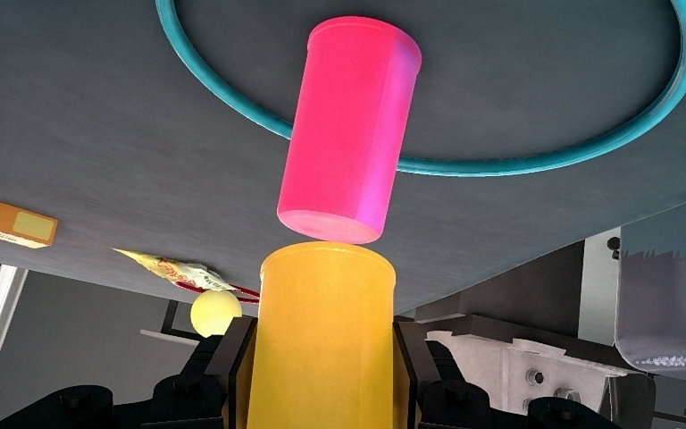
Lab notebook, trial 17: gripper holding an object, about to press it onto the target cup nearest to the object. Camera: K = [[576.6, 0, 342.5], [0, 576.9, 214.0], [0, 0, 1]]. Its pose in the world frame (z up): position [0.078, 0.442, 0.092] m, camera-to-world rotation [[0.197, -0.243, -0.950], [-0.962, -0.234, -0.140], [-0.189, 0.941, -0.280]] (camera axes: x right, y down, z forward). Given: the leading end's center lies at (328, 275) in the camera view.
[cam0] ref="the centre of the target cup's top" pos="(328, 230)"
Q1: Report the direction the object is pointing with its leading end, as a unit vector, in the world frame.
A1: [-0.31, 0.08, -0.95]

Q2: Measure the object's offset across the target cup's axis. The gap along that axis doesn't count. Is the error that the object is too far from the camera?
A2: Yes

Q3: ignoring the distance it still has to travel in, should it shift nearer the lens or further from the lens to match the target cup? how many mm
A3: nearer the lens, 12 mm

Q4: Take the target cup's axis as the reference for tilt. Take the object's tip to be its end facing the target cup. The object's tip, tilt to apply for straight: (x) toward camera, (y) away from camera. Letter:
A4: x

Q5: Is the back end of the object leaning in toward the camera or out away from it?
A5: toward

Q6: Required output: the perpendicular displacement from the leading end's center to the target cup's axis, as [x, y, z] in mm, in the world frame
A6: [11.1, 4.0, 0.0]

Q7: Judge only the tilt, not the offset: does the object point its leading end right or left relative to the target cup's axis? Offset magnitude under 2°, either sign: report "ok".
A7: left

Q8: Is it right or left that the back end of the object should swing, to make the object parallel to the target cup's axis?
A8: left

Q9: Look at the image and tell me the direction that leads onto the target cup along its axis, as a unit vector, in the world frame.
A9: [0.00, 0.00, -1.00]

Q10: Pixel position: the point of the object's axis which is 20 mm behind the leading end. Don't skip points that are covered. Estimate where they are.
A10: (324, 344)

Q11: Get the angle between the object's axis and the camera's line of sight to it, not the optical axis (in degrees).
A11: 63°

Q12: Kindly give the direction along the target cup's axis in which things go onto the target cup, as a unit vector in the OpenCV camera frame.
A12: [0.19, -0.94, 0.28]

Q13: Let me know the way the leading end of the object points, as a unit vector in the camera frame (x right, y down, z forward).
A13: [0.04, -0.83, 0.55]

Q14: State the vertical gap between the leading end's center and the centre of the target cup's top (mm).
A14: 10 mm

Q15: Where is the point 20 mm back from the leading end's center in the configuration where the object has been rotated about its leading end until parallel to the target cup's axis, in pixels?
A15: (313, 347)

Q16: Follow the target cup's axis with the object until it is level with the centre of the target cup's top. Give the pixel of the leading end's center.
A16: (335, 242)

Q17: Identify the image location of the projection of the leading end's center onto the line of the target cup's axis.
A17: (320, 265)
